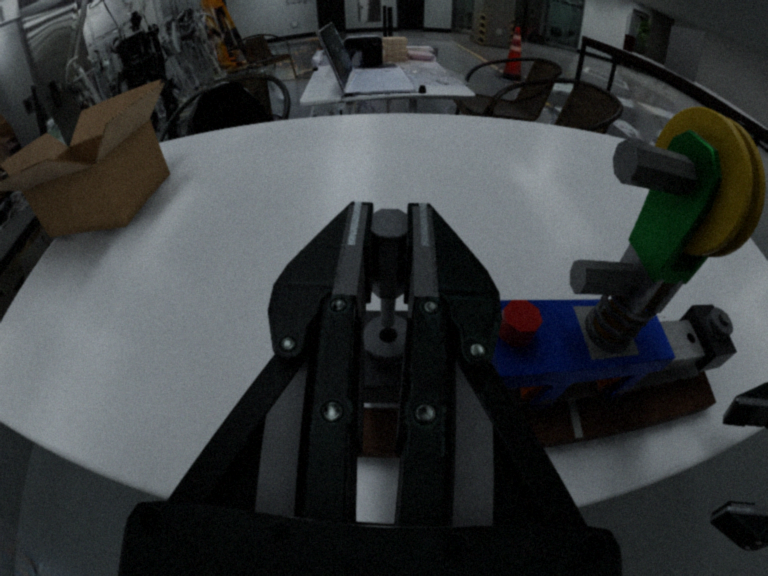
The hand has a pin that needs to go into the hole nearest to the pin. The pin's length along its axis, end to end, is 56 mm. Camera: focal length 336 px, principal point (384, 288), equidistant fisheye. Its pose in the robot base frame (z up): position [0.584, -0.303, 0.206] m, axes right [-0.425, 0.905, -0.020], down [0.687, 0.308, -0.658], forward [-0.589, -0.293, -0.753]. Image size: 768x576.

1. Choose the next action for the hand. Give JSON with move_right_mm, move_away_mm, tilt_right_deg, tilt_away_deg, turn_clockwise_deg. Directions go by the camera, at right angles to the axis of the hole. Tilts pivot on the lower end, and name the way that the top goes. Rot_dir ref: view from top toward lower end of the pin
{"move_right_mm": 0.2, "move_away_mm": 2.0, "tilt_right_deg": -1, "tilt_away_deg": 2, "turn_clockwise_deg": 0}
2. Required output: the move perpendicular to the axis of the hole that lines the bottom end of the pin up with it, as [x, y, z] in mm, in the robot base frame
[-1.9, -0.7, 0.0]
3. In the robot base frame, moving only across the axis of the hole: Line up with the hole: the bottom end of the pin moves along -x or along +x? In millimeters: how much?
-x, 1.9 mm
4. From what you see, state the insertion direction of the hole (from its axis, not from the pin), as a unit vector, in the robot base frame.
[0.00, 0.00, -1.00]
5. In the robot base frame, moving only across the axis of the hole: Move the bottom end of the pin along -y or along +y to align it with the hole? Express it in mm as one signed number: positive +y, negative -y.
-0.7
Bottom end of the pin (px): (387, 323)
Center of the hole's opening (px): (388, 335)
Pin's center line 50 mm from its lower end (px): (389, 236)
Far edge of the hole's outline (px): (388, 328)
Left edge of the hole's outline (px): (380, 335)
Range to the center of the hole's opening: 15.8 cm
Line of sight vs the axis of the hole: 33°
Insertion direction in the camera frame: [0.02, 0.66, 0.75]
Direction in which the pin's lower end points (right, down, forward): [0.00, 0.64, 0.77]
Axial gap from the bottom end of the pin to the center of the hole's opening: 12.6 mm
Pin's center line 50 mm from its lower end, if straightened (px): (385, 233)
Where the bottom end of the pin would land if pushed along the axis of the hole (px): (387, 338)
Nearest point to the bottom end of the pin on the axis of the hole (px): (388, 319)
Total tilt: 2°
